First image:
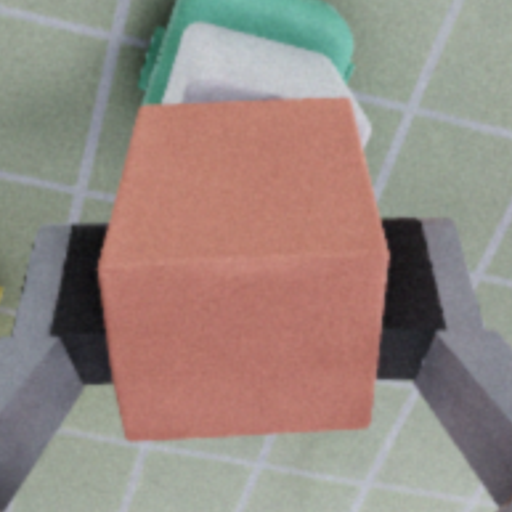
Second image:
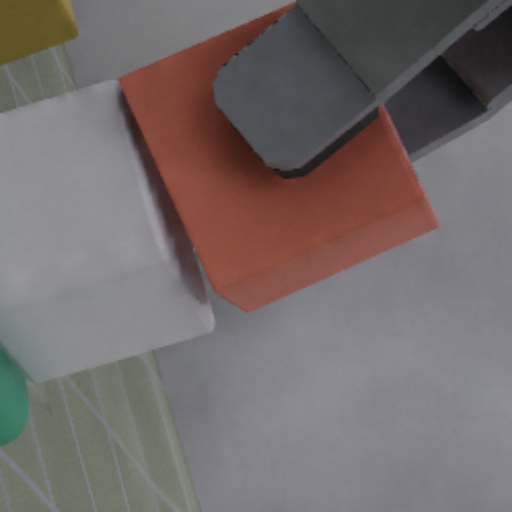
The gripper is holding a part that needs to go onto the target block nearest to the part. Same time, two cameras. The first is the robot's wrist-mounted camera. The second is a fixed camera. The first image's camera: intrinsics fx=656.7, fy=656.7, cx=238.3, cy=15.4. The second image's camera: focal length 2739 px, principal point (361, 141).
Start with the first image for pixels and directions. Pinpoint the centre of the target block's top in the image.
(257, 175)
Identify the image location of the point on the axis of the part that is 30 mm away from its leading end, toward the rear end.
(252, 335)
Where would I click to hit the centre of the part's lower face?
(247, 182)
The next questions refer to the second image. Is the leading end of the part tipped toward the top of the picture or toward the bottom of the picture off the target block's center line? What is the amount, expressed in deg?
down, 5.2°
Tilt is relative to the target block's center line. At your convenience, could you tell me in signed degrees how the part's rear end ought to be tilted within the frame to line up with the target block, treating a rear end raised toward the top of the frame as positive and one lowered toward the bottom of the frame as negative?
-5.2°
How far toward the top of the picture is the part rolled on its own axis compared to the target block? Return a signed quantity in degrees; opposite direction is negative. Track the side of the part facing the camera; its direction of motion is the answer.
-18.5
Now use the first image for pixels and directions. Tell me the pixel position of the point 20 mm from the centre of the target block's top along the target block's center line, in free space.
(264, 255)
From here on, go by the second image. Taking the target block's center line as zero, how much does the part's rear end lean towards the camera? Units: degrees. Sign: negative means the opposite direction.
-1.8
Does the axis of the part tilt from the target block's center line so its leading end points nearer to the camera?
yes
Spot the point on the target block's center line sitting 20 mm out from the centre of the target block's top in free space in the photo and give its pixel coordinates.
(291, 158)
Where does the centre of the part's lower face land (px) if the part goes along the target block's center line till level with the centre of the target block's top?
(170, 205)
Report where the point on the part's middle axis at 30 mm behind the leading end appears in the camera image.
(360, 116)
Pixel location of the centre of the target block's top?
(168, 203)
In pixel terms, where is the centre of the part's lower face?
(182, 200)
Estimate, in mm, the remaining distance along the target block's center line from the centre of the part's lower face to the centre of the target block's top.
1.9 mm
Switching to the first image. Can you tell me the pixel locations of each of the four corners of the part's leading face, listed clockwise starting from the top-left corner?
(139, 100), (351, 95), (340, 253), (156, 257)
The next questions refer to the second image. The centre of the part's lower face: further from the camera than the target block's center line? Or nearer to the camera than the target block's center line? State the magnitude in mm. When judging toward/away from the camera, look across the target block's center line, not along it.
further, 1.9 mm
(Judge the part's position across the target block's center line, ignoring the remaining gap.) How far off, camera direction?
1.9 mm too far from the camera.
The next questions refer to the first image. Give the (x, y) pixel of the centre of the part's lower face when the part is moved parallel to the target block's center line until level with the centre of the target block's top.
(246, 175)
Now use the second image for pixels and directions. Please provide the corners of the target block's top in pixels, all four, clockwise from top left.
(112, 64), (169, 162), (222, 337), (166, 249)
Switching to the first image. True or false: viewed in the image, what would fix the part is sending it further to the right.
True
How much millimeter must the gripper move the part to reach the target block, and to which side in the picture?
1.9 mm to the right
